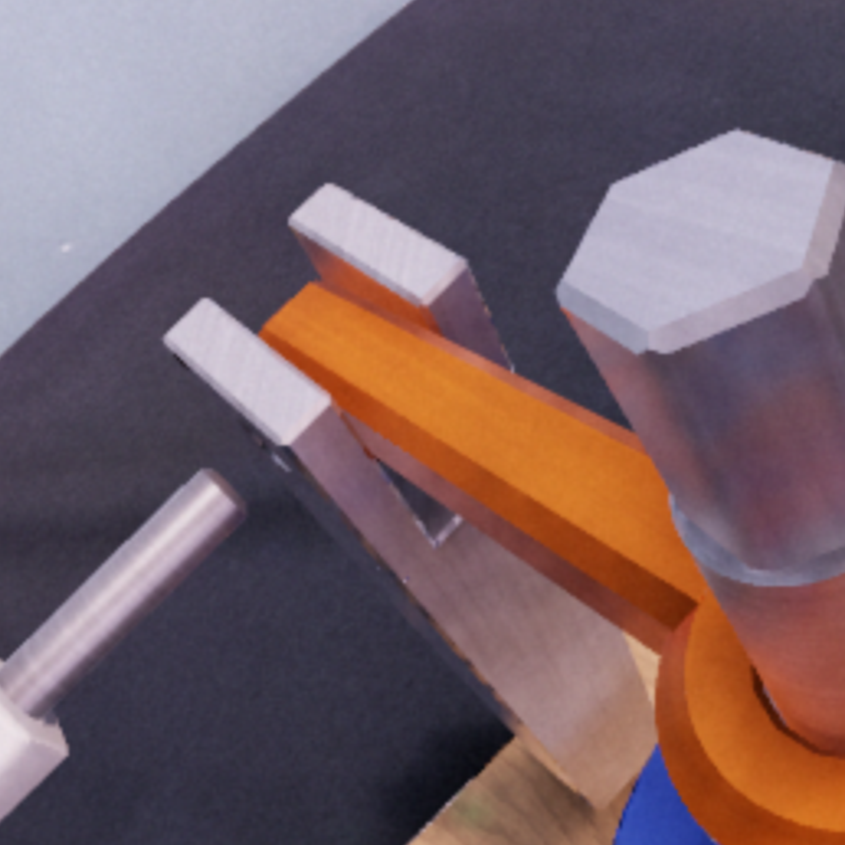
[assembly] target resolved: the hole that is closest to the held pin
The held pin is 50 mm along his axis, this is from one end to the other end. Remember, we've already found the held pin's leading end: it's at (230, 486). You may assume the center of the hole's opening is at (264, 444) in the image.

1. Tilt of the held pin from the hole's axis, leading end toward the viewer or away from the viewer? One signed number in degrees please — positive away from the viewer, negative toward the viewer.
0
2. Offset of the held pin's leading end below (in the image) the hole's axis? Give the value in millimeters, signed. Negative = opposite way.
1
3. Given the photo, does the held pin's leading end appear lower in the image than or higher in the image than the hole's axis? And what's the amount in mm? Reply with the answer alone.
Lower, 1 mm
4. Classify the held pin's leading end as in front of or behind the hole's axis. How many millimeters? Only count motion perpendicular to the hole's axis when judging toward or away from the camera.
Hard to tell from this view: somewhere between 11 mm in front and 10 mm behind. A closer look or another angle would help.
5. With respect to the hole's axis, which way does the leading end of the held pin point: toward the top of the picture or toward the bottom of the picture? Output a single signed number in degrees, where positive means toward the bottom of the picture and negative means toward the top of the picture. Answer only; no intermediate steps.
0
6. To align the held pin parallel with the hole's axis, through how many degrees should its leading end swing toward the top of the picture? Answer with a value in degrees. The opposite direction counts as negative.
0
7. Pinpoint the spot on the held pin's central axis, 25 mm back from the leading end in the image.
(40, 674)
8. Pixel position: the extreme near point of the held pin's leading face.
(230, 486)
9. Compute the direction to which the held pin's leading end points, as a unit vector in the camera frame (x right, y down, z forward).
[0.69, -0.69, 0.21]
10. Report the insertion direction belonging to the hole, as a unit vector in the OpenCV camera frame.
[0.69, -0.69, 0.21]
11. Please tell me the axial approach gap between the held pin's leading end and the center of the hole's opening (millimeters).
5 mm
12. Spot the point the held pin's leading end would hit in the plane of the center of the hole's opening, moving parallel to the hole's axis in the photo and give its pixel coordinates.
(270, 447)
